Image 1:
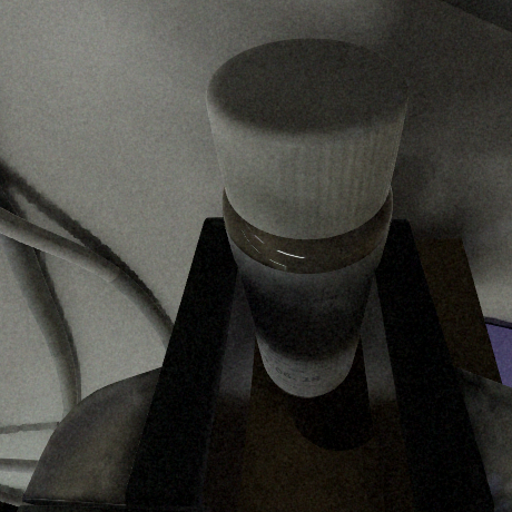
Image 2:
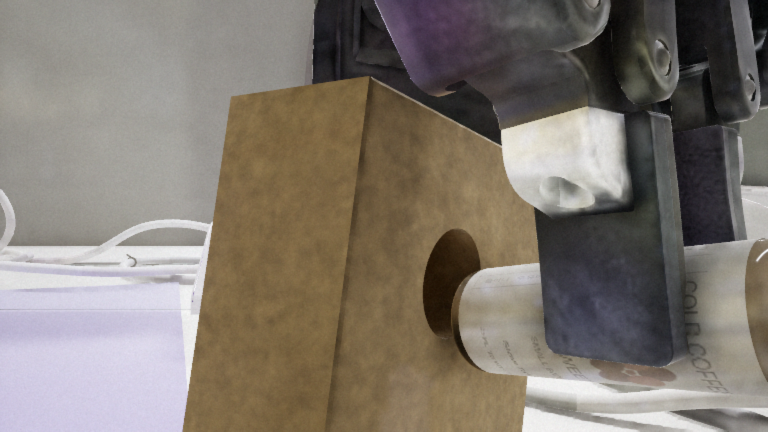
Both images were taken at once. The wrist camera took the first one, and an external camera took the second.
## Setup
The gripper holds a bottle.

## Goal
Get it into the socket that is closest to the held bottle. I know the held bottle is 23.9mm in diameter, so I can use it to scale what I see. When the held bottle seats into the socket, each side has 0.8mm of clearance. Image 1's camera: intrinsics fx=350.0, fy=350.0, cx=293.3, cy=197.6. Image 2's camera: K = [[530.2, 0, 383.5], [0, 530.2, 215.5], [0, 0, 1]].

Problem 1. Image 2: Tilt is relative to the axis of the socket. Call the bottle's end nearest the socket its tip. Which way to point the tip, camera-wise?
Toward the camera.
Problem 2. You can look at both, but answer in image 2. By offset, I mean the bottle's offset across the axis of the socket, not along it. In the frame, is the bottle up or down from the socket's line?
It's down from the line in the frame.
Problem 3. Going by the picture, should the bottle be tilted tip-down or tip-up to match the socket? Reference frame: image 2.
tip-up
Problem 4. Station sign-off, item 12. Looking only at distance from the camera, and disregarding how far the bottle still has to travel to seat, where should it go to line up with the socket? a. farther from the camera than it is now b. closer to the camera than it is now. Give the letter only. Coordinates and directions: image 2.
b
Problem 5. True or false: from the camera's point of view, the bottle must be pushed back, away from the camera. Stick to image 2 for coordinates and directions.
False
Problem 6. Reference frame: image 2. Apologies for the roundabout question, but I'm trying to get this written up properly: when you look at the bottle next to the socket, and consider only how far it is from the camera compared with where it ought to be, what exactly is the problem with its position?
It's too far from the camera
